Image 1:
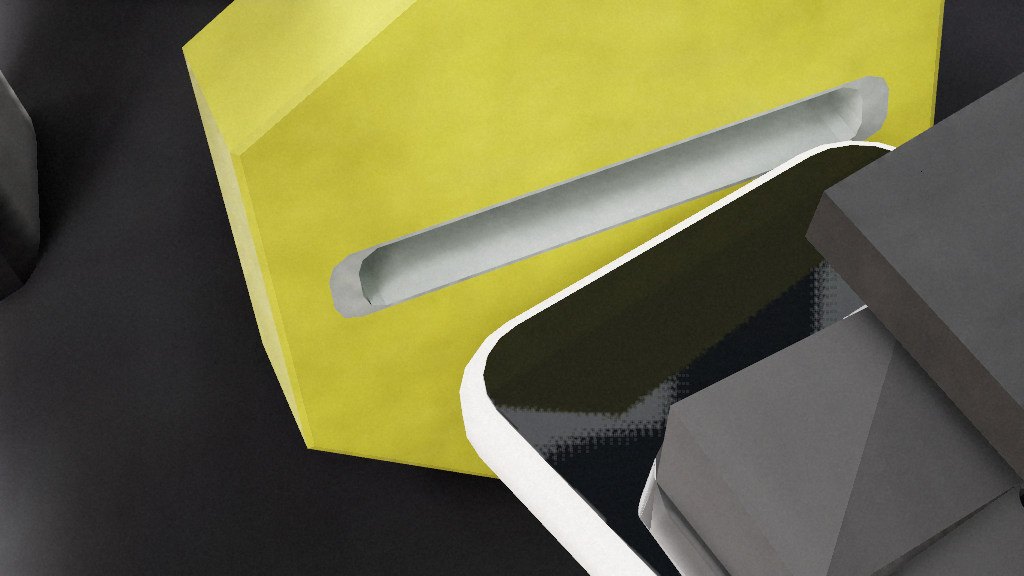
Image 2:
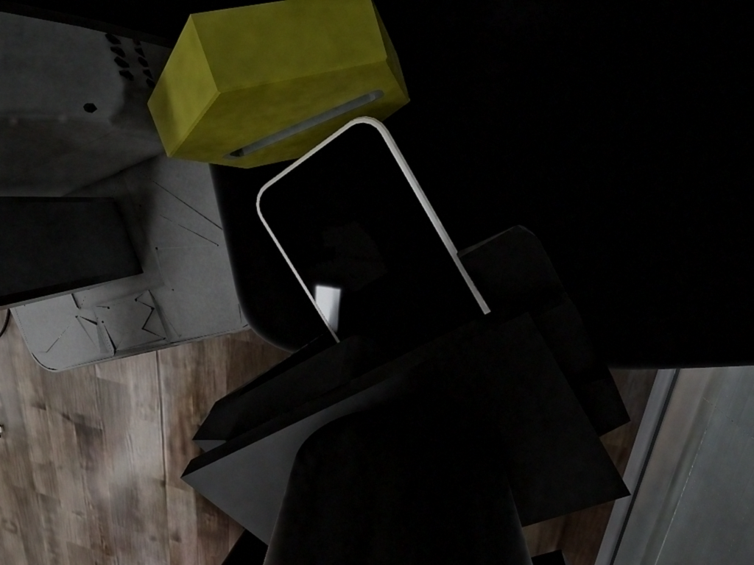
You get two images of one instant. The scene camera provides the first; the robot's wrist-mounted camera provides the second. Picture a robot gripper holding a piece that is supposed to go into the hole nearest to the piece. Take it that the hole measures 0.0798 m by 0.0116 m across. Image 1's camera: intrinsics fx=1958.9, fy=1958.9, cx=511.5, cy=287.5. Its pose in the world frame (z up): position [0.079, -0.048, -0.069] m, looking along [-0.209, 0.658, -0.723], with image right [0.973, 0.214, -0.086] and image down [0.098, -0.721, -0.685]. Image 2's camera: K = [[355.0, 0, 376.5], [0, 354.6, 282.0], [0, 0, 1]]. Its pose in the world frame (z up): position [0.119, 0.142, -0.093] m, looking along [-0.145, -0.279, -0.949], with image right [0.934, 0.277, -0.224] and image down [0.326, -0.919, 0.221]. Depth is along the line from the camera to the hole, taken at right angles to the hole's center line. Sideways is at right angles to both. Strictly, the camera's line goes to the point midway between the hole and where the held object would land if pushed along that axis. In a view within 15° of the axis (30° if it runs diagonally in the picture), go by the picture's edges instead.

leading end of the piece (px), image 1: (655, 253)
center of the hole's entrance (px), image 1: (618, 194)
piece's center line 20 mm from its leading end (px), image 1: (747, 334)
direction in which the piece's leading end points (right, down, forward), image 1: [-0.58, -0.56, 0.59]
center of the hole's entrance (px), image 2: (299, 127)
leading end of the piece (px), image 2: (307, 154)
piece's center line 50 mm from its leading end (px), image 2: (359, 241)
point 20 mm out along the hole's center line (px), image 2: (312, 168)
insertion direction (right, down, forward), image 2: [-0.30, -0.94, -0.15]
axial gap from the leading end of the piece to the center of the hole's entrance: 13.0 mm
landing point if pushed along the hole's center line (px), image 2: (299, 128)
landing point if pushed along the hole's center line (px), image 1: (617, 196)
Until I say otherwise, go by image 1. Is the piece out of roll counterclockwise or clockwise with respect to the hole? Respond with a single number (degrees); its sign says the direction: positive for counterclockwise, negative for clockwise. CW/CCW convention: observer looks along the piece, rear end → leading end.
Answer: -1.2
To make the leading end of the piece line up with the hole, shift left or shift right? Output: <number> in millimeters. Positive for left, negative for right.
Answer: -0.3
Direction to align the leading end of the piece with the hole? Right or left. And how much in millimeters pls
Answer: right, 0.3 mm
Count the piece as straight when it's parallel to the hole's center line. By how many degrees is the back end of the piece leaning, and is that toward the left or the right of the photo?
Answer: 12.7°, toward the right.
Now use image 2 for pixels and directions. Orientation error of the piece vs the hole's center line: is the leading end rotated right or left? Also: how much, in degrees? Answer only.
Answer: left, 13.0°
